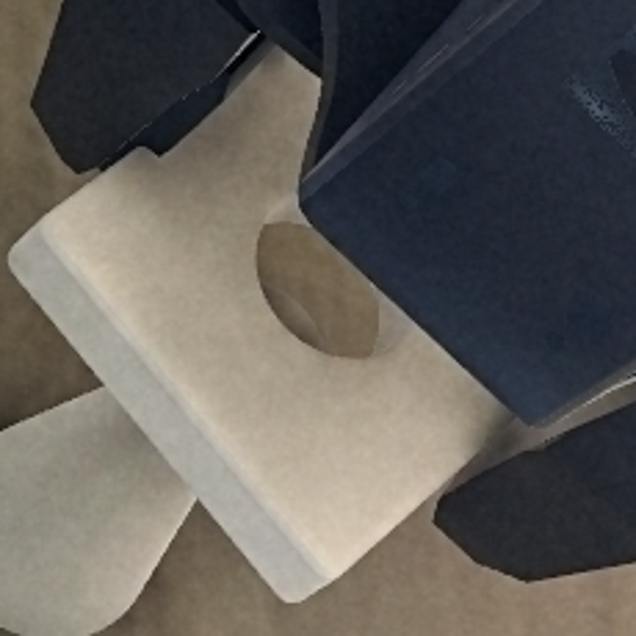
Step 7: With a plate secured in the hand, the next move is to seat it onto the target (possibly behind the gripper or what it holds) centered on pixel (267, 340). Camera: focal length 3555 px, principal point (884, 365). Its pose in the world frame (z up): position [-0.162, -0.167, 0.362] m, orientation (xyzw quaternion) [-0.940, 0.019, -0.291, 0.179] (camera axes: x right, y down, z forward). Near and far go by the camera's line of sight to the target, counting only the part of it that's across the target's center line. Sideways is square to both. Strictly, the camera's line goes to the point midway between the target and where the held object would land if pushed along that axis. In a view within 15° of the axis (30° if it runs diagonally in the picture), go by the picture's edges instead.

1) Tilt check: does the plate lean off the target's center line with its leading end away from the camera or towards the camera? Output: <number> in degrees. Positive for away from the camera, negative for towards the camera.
-1
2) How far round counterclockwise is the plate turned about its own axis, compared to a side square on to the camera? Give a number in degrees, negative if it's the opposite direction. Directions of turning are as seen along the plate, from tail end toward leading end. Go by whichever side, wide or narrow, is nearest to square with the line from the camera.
+1
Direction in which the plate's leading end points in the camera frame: [-0.56, 0.34, 0.76]
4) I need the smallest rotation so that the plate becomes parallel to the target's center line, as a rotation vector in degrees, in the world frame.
[-1, -2, 0]
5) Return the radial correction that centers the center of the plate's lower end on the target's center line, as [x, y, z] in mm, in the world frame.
[-3.1, -2.9, 0.0]
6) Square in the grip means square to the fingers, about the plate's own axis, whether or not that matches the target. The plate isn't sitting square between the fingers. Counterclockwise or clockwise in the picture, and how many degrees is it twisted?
Clockwise, 9°
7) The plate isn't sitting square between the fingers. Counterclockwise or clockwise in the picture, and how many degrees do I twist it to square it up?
Counterclockwise, 9°
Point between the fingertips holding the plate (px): (319, 293)
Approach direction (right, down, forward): [-0.54, 0.35, 0.77]
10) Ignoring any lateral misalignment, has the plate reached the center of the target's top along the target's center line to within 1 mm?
Yes
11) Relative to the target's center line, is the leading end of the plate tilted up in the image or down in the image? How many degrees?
Up, 1°
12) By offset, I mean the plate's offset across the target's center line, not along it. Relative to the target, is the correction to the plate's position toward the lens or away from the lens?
Toward the lens
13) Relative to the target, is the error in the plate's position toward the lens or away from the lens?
Away from the lens
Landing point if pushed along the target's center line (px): (294, 314)
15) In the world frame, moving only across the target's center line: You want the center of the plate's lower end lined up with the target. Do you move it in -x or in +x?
-x
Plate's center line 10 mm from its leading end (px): (342, 275)
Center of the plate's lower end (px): (297, 311)
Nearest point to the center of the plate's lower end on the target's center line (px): (270, 337)
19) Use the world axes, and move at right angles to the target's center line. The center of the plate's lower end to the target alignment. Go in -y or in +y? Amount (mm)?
-y, 2.9 mm
